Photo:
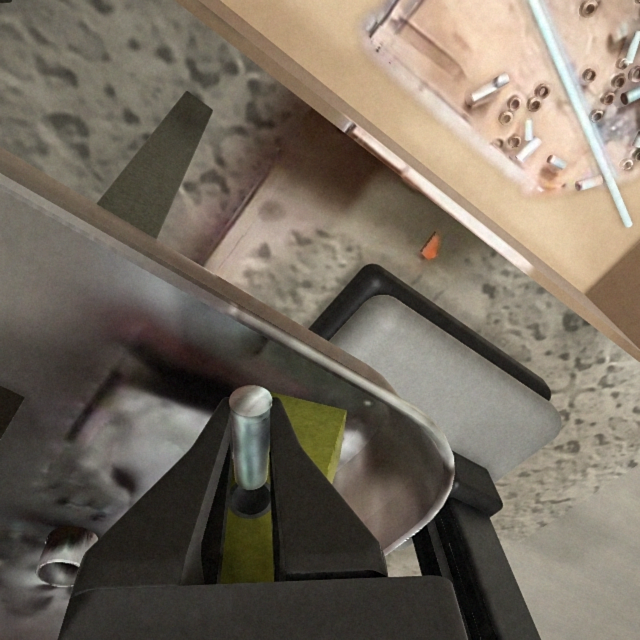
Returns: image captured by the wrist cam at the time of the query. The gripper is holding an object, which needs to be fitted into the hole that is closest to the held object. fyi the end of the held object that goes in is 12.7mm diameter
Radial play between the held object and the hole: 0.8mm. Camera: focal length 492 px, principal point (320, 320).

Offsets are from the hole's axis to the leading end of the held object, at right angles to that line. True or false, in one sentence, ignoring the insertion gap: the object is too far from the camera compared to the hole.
True, it is too far from the camera.
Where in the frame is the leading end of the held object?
(251, 476)
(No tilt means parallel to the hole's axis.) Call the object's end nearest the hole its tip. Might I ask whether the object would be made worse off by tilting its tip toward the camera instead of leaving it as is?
No
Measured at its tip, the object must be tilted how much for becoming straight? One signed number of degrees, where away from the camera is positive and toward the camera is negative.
-4°
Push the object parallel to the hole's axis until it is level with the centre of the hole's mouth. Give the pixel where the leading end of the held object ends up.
(251, 490)
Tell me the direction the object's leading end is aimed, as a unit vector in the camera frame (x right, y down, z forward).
[-0.08, 0.79, 0.60]
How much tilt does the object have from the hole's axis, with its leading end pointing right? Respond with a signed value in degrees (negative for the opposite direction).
0
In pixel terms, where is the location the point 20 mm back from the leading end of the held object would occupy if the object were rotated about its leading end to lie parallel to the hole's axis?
(251, 438)
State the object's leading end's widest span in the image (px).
33
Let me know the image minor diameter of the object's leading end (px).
28
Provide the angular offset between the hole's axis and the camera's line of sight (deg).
37
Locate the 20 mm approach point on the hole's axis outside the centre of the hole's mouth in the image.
(251, 461)
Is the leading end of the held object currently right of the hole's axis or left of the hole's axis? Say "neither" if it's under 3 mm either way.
neither
